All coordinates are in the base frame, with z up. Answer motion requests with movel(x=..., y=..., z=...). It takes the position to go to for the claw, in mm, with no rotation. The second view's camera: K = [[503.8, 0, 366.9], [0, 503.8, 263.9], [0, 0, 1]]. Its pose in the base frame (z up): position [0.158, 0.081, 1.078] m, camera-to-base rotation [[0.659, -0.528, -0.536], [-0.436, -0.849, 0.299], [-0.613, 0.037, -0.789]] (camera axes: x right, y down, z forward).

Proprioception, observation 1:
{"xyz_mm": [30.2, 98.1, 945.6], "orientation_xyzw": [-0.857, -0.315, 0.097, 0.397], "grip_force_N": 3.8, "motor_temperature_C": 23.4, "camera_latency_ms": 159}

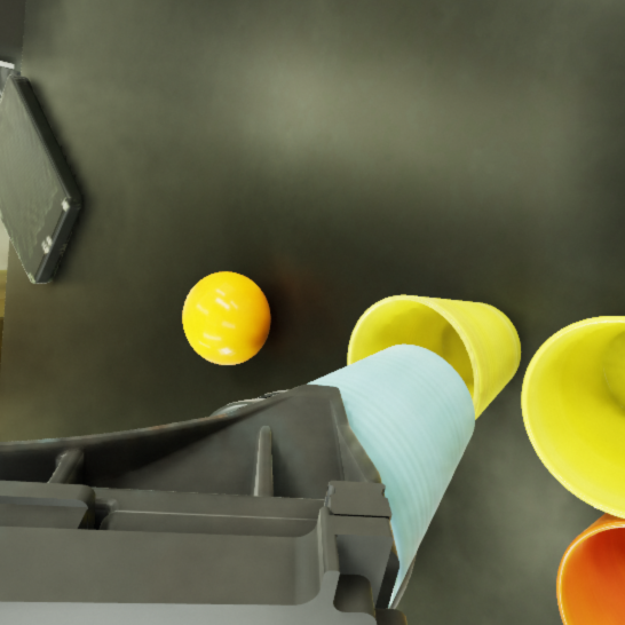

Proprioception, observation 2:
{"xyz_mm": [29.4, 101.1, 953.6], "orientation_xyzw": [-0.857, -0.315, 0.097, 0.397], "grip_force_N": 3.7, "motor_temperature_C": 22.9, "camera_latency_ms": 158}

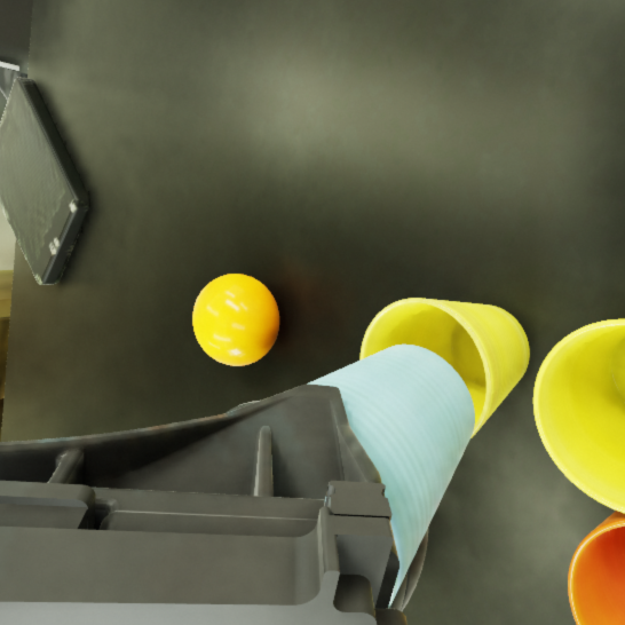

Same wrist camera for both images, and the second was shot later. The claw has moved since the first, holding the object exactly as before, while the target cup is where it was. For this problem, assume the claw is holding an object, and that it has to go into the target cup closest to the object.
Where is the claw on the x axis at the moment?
29.4
